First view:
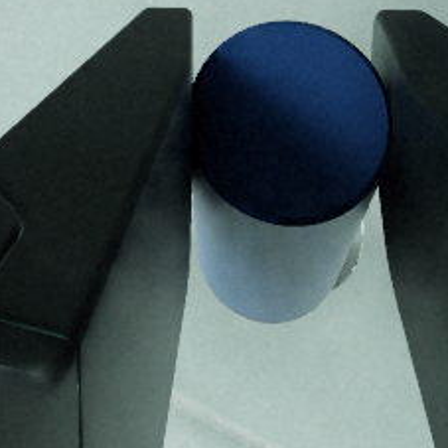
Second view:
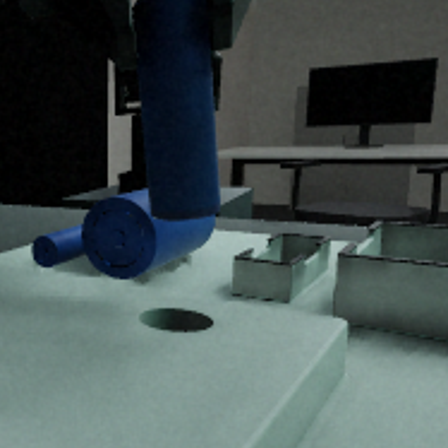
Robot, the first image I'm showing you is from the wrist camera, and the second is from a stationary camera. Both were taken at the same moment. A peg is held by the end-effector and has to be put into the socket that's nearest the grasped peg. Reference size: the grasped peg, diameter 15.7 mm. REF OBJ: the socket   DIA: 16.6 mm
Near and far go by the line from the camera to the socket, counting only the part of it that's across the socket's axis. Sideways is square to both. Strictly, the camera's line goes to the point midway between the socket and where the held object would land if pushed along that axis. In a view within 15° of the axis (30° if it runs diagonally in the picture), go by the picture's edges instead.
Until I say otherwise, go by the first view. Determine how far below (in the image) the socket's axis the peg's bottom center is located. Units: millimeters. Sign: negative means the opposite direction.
5.5
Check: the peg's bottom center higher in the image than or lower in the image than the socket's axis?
Lower
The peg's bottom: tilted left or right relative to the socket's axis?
Left
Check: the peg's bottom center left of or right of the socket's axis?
Left
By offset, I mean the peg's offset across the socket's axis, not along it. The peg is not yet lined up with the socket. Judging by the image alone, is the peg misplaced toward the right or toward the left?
Toward the left
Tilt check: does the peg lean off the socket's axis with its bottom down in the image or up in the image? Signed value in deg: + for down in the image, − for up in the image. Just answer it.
3.1
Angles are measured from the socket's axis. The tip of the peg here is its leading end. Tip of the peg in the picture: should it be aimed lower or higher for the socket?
higher
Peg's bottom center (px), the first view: (269, 246)
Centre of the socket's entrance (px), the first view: (296, 228)
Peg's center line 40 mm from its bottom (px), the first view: (285, 148)
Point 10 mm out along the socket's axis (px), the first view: (291, 215)
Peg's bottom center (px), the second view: (185, 213)
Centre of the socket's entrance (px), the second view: (174, 319)
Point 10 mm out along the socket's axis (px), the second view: (175, 278)
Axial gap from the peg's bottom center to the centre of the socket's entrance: 24.7 mm
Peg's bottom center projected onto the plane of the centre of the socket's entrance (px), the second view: (181, 312)
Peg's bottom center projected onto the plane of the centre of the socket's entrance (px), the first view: (283, 274)
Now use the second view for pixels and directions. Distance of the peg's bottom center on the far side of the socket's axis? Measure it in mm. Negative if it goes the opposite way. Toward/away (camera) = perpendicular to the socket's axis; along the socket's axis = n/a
5.6
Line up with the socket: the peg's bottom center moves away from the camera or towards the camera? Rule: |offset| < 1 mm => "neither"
Towards
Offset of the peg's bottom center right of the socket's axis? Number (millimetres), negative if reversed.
1.6
